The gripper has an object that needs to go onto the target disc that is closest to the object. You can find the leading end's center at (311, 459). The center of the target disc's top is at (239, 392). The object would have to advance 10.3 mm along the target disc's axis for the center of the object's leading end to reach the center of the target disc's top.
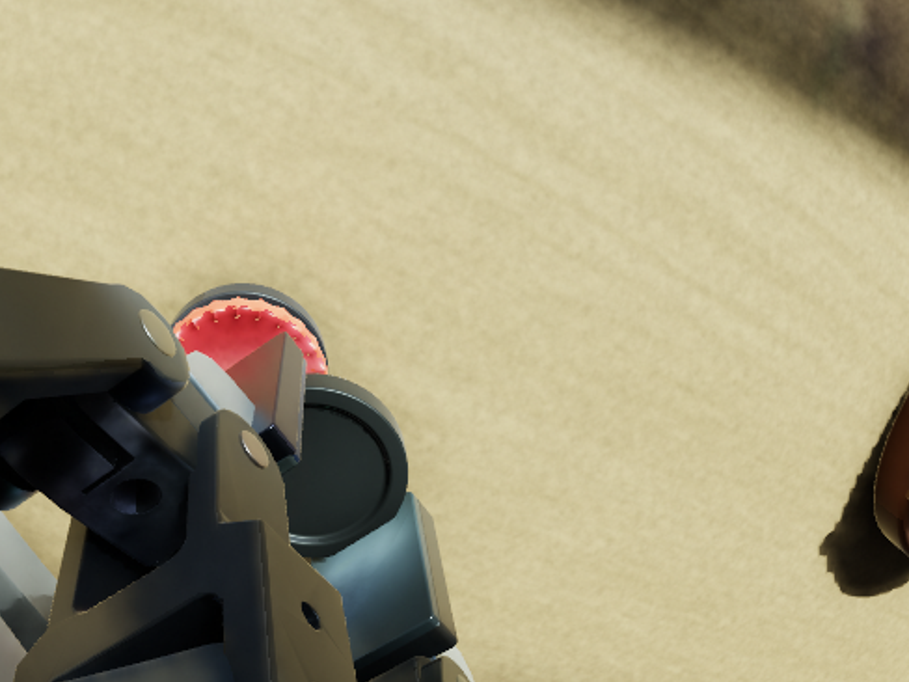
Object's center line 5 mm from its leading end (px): (311, 473)
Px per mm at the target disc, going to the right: 5.6
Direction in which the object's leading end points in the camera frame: [-0.02, -0.28, 0.96]
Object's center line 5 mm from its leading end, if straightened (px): (312, 472)
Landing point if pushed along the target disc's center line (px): (309, 434)
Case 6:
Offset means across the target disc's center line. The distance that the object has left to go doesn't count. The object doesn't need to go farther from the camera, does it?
No, it doesn't.
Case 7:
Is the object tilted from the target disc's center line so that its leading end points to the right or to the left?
Right
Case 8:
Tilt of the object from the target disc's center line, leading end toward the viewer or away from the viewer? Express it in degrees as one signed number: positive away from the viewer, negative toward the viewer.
-1
